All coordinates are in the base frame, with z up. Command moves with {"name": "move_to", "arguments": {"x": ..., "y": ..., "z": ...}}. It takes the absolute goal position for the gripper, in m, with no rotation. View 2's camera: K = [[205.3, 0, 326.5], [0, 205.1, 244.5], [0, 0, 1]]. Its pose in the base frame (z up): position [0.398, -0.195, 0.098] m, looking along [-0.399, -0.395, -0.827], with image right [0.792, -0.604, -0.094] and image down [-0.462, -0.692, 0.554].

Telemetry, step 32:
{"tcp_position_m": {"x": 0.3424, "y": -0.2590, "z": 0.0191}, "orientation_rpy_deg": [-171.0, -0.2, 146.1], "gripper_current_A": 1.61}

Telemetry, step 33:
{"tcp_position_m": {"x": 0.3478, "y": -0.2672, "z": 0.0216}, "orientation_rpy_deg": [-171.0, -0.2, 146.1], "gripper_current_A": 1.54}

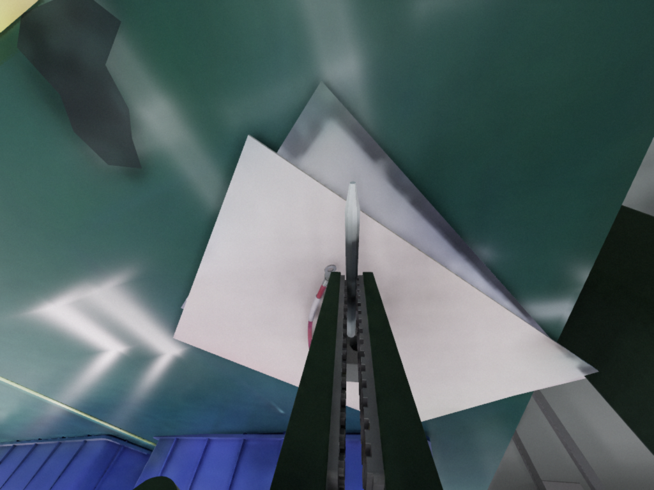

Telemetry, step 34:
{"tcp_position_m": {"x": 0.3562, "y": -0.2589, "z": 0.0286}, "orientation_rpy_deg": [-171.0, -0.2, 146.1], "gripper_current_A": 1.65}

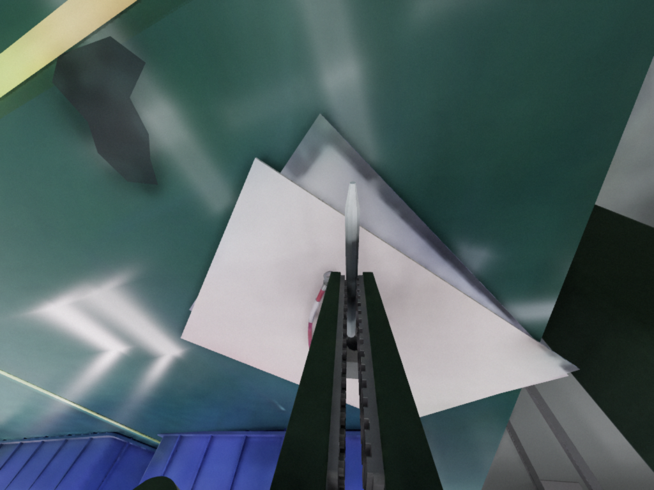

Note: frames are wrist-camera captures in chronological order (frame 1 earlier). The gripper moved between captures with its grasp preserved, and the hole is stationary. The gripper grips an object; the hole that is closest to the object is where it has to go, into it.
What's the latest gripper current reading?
1.65 A

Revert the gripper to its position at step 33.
{"name": "move_to", "arguments": {"x": 0.3478, "y": -0.2672, "z": 0.0216}}
